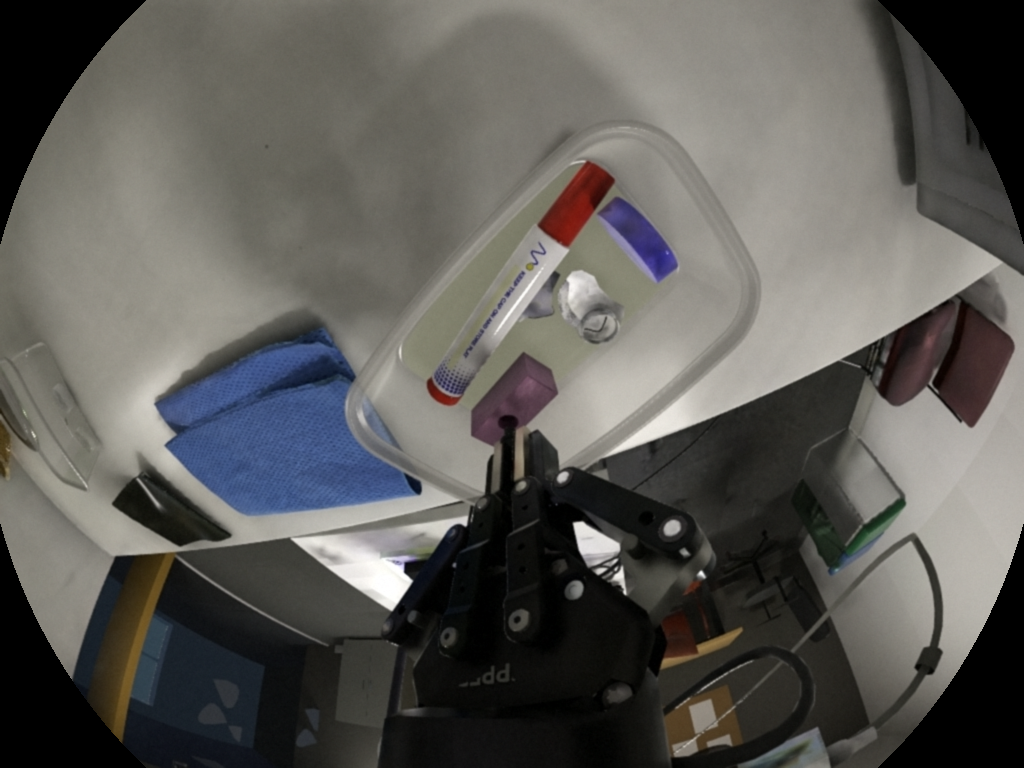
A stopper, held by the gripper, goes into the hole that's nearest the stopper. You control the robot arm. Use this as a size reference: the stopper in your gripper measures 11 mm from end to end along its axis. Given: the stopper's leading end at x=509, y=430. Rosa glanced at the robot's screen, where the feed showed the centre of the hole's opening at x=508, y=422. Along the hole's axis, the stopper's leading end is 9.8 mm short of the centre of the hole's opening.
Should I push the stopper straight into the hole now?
No. Tilt the stopper's tail end 3 degrees further from the camera, pivoting on its leading end. Shift the stopper 3.5 mm further from the camera. Then slide it straight in.
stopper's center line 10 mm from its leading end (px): x=511, y=443
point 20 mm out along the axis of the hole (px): x=510, y=450
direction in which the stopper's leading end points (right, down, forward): [-0.09, -0.54, 0.84]
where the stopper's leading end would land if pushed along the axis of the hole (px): x=508, y=417
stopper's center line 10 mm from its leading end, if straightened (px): x=511, y=444
